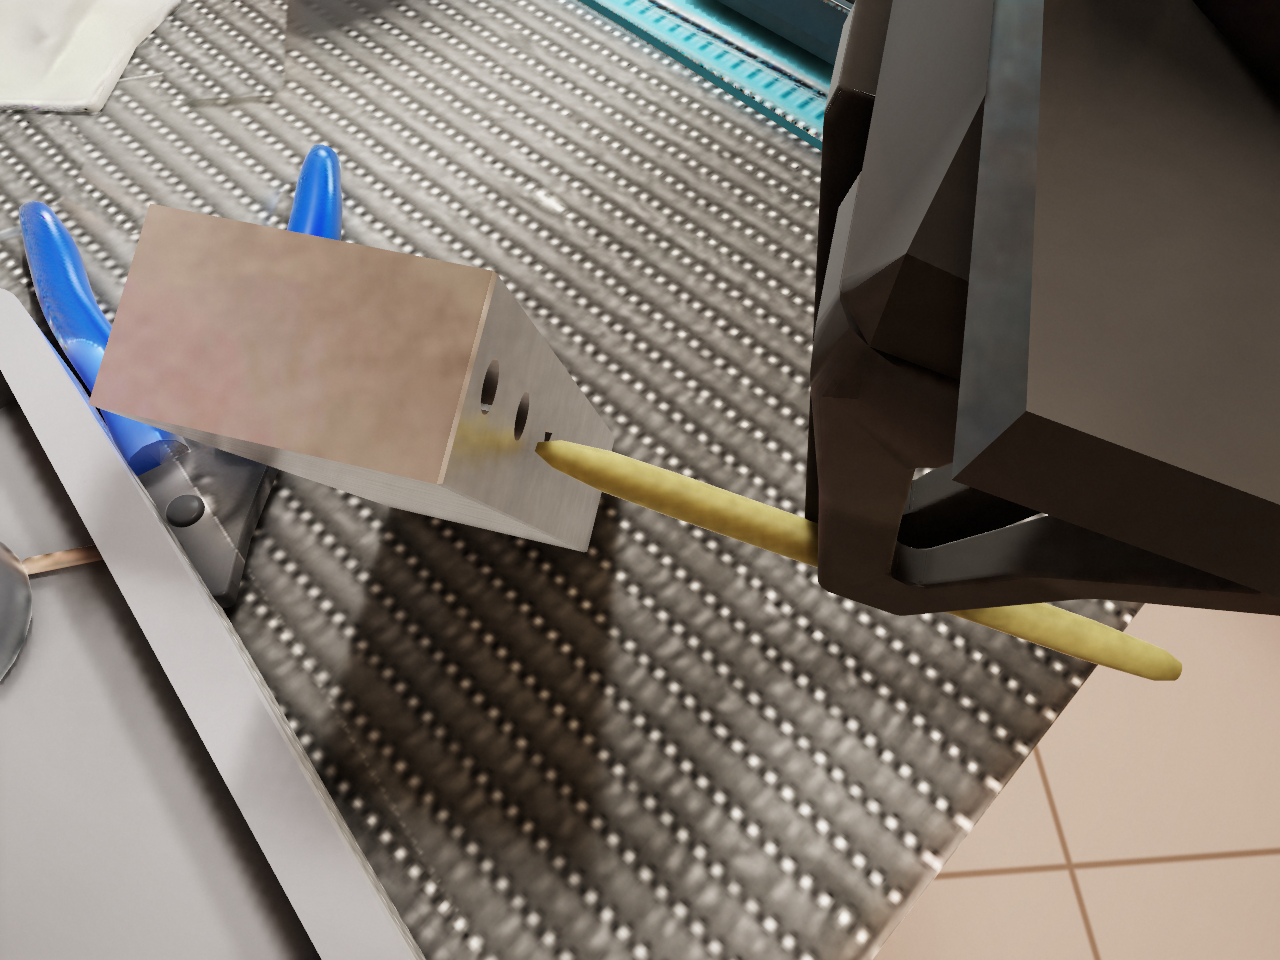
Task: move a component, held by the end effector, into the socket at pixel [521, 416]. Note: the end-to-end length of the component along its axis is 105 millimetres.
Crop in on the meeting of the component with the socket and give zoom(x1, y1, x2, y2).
zoom(470, 330, 750, 610)
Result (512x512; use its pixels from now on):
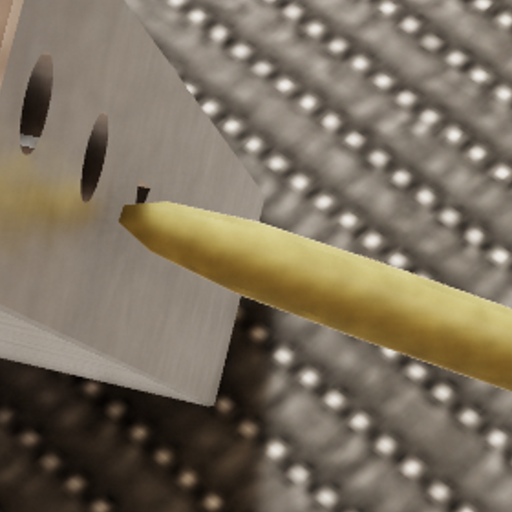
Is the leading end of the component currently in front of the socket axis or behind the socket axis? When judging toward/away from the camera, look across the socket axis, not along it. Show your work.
Leading end at (121, 213), socket at (94, 157)
Gap along the axis ≈ 1.3 mm
Pushed straight in, it lands at (105, 210)
Its miss has a component of 21.5 px away from the viewer
Scale that way ≈ 3.33 px/mm
Offset = 21.5 / 3.33 = 6.5 mm
=> Behind
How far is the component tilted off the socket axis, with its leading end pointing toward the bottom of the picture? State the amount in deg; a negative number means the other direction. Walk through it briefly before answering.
Leading end at (121, 213)
30 mm back along its center line: (472, 336)
If it were straight, that would be at (491, 295)
The difference has a component of 46.7 px toward the bottom of the picture
At about 12.65 px/mm, that's 46.7 / 12.65 = 3.7 mm
Its tail end leans asin(3.7 / 30) = 7° that way, so its leading end points toward the top of the picture
=> -7
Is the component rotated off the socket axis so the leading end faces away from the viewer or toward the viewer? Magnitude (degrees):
Toward, 14 deg
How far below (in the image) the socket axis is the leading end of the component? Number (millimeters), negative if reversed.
3.8
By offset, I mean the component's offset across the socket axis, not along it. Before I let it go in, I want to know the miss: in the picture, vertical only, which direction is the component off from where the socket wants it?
Down
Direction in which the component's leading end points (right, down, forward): [-0.94, -0.33, -0.11]
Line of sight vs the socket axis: 75 deg
